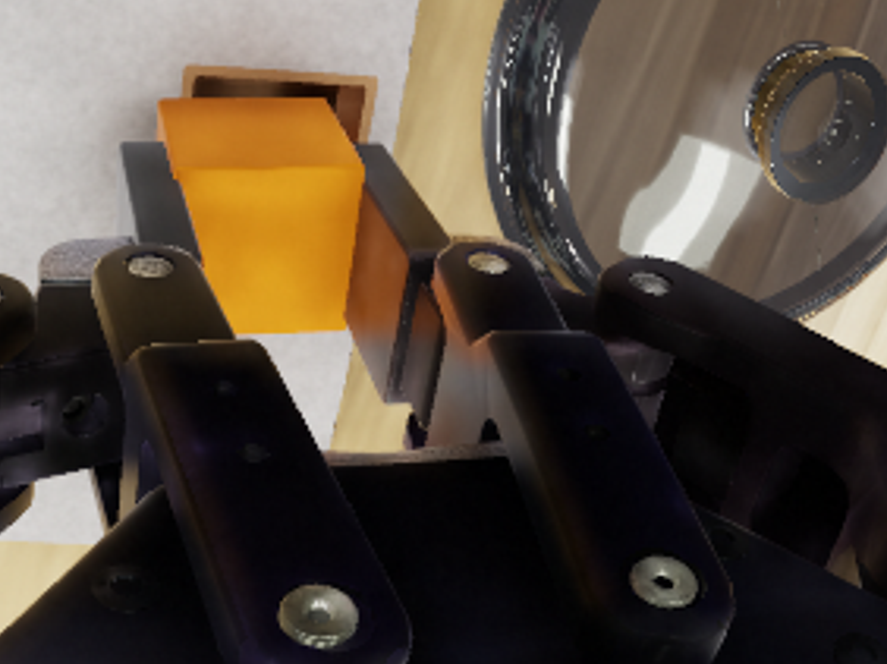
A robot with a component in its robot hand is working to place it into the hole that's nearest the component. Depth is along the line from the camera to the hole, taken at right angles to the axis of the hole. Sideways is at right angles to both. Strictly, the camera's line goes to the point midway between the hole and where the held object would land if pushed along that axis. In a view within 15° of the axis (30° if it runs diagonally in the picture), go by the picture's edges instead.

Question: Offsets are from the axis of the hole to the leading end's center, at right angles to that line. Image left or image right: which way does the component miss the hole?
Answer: Image left
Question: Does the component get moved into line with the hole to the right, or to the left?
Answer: right
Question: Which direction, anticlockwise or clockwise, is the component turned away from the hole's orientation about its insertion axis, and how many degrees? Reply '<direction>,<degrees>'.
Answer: anticlockwise,4
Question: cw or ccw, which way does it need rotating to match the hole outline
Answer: cw
